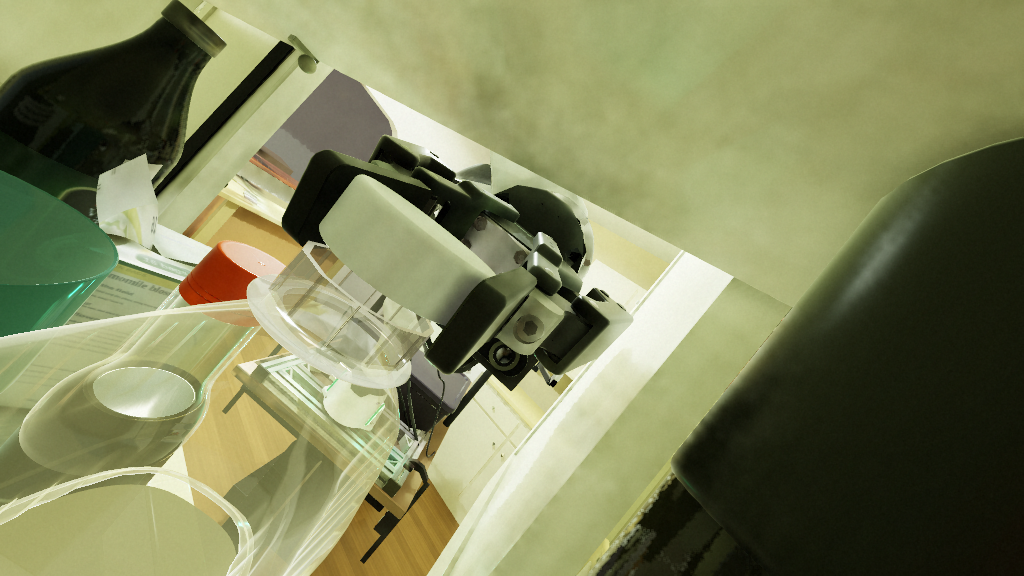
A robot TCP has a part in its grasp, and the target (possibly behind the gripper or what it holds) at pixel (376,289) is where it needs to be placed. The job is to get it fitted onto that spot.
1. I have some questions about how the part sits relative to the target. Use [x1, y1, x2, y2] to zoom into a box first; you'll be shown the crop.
[250, 190, 550, 490]
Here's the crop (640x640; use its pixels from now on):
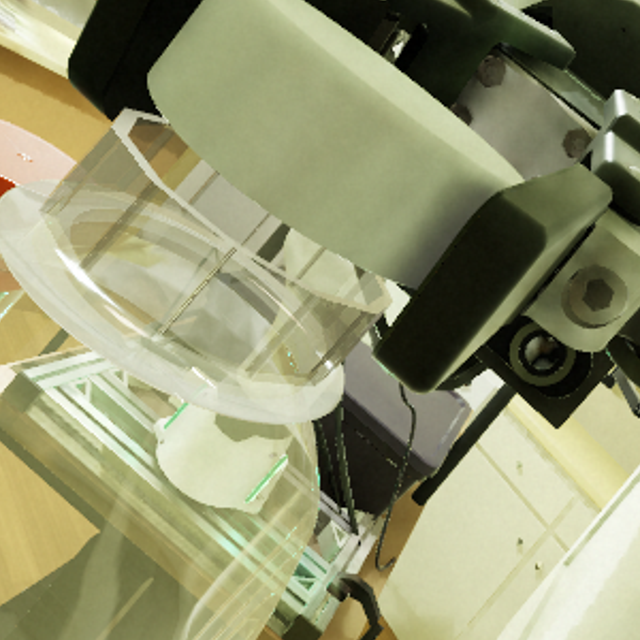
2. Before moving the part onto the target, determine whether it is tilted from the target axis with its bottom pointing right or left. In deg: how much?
3 degrees right
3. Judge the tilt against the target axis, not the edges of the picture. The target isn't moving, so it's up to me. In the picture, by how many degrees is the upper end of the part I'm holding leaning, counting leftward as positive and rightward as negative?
3°
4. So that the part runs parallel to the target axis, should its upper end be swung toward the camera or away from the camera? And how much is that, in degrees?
6 degrees away
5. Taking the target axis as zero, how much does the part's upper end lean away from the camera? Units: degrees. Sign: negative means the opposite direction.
-6
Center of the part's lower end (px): [327, 179]
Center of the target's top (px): [269, 211]
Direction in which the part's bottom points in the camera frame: [-0.63, 0.77, 0.08]
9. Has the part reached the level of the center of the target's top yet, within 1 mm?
No
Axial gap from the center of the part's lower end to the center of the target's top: 6.6 mm
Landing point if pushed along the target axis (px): [289, 223]
